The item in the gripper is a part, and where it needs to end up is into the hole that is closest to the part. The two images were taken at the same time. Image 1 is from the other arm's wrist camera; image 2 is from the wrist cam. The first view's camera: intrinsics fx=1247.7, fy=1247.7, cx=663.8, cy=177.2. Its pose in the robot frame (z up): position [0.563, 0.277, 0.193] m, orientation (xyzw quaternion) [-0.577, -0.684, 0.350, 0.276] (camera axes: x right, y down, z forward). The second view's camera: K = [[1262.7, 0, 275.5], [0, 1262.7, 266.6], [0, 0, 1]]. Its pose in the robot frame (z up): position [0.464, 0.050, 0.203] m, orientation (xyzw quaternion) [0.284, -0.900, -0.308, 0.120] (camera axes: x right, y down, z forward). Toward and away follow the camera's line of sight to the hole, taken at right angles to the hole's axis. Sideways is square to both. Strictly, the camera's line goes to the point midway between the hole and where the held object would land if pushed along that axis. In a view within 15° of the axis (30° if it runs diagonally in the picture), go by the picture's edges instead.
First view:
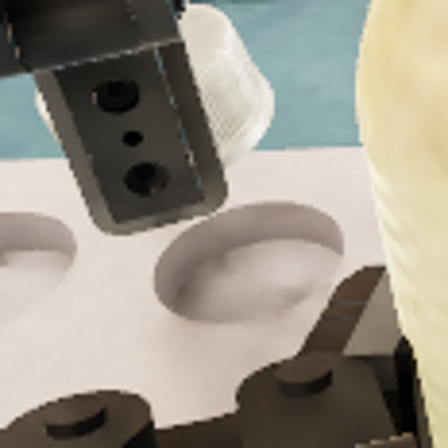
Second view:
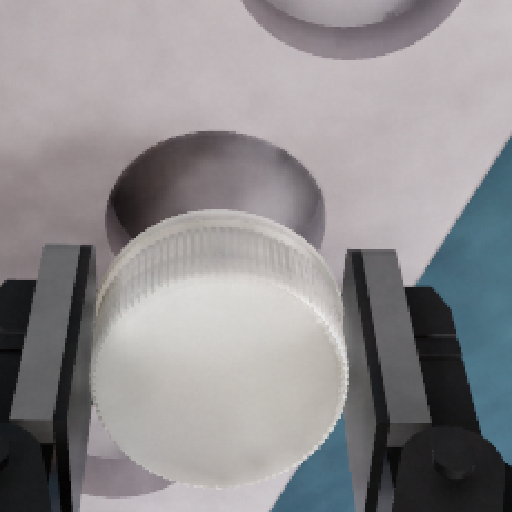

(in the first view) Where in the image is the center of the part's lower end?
[179, 135]
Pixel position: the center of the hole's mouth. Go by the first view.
[249, 259]
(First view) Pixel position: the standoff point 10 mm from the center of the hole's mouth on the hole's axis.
[238, 220]
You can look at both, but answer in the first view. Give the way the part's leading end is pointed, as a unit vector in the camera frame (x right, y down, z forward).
[0.21, 0.73, 0.65]
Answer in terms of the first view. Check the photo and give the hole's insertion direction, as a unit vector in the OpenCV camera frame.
[0.03, 0.80, 0.60]
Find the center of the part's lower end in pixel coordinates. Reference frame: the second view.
[218, 322]
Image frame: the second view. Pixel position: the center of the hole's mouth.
[216, 224]
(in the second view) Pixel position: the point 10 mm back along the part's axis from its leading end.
[219, 357]
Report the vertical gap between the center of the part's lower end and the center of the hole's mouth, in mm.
31.9
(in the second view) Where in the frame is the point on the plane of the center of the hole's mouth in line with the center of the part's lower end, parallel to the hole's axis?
[217, 197]
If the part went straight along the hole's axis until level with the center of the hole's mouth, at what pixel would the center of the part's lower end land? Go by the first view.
[220, 266]
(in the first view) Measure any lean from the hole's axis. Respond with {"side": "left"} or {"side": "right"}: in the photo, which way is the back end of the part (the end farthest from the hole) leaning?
{"side": "left"}
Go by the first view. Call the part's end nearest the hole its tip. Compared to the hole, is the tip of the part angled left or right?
Right.
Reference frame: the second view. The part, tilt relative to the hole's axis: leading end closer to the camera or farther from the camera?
Farther
